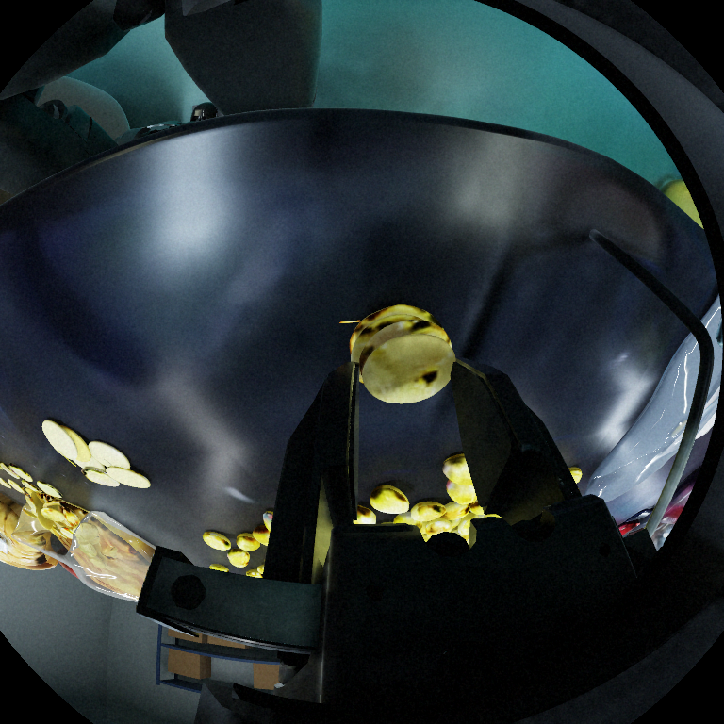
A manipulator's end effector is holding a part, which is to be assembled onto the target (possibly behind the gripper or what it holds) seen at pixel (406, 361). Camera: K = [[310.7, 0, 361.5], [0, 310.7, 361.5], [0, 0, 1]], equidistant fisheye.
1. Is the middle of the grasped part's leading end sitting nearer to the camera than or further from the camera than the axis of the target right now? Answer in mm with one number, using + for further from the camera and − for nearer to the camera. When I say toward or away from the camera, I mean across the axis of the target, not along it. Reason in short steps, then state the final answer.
Leading end at (408, 367), target at (406, 361)
Gap along the axis ≈ 2.8 mm
Pushed straight on, it lands at (407, 362)
Its miss has a component of 0.9 px further from the camera
Scale that way ≈ 2.09 px/mm
Offset = 0.9 / 2.09 = 0.4 mm
So: 0.4

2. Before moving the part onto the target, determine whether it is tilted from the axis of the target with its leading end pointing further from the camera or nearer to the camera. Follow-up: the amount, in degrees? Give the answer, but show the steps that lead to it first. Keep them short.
Leading end at (408, 367)
10 mm back along its center line: (415, 389)
If it were straight, that would be at (415, 388)
The difference has a component of 1.4 px further from the camera
At about 2.08 px/mm, that's 1.4 / 2.08 = 0.7 mm
Its back end leans asin(0.7 / 10) = 4° that way, so its leading end points nearer to the camera
So: 4 degrees nearer

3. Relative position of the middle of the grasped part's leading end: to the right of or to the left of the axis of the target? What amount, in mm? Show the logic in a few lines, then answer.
Leading end at (408, 367), target at (406, 361)
Gap along the axis ≈ 2.8 mm
Pushed straight on, it lands at (407, 362)
Its miss has a component of 0.3 px to the right
Scale that way ≈ 2.83 px/mm
Offset = 0.3 / 2.83 = 0.1 mm
So: 0.1 mm right

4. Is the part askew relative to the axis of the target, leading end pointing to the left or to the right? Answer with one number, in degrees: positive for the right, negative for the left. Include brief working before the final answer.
Leading end at (408, 367)
10 mm back along its center line: (415, 389)
If it were straight, that would be at (415, 388)
The difference has a component of 0.8 px to the left
At about 3.08 px/mm, that's 0.8 / 3.08 = 0.3 mm
Its back end leans asin(0.3 / 10) = 2° that way, so its leading end points to the right
So: 2
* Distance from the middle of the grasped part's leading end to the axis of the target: 0.4 mm
